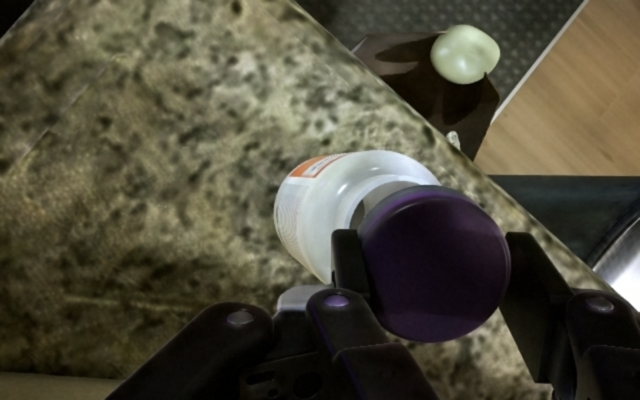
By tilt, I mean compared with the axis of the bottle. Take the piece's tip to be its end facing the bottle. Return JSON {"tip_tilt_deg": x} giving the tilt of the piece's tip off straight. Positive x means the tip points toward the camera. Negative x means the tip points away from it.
{"tip_tilt_deg": -5}
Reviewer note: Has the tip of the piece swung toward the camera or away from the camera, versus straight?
The tip has swung 5° away from the camera.
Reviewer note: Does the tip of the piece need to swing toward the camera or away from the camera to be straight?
The tip needs to swing 5° toward the camera.
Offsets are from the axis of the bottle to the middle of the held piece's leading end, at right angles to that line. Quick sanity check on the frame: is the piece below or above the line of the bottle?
Below
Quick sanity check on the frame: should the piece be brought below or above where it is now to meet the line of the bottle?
Above
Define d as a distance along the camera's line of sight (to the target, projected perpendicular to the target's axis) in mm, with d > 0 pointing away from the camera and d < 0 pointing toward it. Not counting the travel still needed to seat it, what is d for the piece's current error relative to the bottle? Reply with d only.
3.6
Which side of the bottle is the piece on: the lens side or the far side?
the far side
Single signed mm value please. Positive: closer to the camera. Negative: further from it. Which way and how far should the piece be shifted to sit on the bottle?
3.6
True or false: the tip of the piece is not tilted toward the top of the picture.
False
